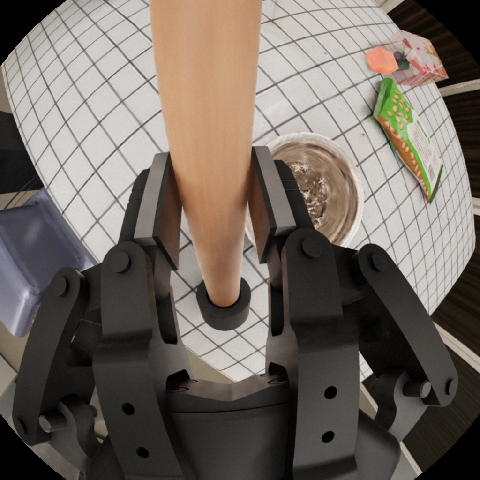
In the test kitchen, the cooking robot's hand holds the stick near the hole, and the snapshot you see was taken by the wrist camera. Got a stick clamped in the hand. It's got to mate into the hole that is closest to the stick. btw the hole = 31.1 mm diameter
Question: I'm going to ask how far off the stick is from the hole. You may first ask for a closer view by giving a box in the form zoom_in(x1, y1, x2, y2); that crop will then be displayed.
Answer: zoom_in(150, 190, 300, 340)
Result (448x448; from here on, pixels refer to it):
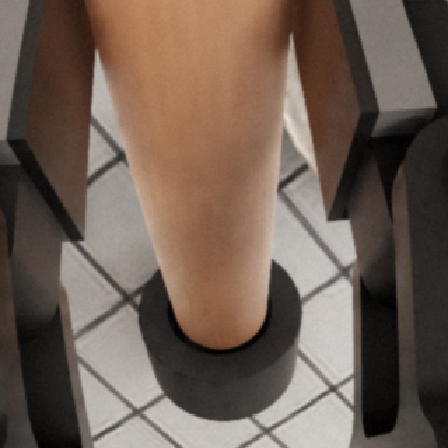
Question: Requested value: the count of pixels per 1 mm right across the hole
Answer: 3.4
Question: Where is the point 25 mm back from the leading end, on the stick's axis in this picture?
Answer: (217, 274)
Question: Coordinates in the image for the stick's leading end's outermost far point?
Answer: (217, 266)
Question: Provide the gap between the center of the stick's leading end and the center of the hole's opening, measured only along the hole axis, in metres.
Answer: 0.004
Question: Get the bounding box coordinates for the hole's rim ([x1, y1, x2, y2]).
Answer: [167, 265, 271, 354]
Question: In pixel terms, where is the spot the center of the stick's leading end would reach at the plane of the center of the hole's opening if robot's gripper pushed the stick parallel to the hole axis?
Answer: (221, 314)
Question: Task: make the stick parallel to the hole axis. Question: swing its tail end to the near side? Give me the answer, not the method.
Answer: no
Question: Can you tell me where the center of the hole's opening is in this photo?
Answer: (219, 308)
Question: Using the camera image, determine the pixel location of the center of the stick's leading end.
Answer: (220, 307)
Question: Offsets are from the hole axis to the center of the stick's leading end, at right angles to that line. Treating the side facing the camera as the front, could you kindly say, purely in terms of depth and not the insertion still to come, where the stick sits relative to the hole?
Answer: In front of it
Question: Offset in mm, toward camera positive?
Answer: 2 mm
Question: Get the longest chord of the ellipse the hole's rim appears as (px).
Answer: 105
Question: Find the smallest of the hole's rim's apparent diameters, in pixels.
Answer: 89
